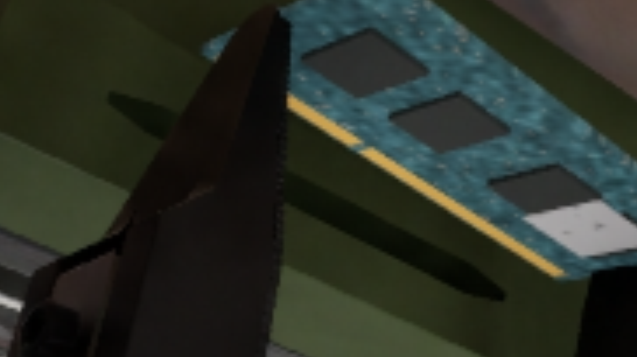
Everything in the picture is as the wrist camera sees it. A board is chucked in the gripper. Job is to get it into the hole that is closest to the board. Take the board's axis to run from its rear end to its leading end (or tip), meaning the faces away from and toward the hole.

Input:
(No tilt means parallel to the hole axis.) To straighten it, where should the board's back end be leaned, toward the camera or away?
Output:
It should be leaned toward the camera.
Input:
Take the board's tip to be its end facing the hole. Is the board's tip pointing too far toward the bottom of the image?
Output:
No
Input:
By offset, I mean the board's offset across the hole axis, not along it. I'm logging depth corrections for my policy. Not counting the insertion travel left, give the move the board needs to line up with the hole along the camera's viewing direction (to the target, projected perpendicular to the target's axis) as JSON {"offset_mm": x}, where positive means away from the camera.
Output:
{"offset_mm": -2}
